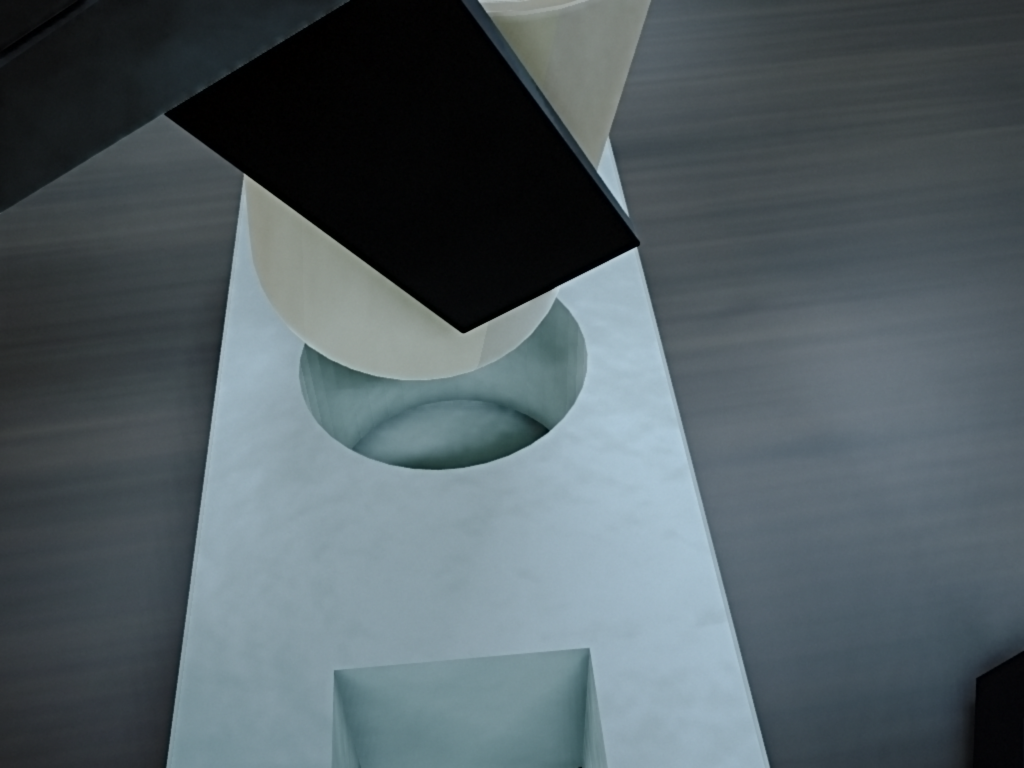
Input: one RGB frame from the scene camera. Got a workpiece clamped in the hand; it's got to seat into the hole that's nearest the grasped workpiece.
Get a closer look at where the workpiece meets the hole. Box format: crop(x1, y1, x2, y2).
crop(170, 10, 800, 640)
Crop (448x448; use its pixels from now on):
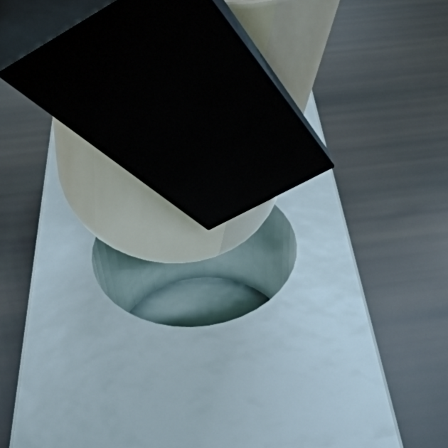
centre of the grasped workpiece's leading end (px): (170, 174)
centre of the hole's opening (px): (194, 246)
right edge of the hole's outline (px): (295, 236)
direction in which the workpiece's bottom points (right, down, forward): [-0.15, 0.51, 0.85]
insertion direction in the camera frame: [0.02, 0.68, 0.73]
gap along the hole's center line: 22.4 mm
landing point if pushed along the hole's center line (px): (177, 242)
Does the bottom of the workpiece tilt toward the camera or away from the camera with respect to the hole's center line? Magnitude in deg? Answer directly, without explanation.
away, 13 degrees
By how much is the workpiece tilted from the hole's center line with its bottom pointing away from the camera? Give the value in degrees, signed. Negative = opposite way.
13
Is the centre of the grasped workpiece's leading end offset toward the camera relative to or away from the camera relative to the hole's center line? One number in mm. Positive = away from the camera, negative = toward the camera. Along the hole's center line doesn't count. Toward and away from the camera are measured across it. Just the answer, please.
2.2
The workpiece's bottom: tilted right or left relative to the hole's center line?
left
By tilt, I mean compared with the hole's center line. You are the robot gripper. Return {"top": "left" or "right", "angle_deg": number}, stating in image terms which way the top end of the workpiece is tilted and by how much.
{"top": "right", "angle_deg": 8}
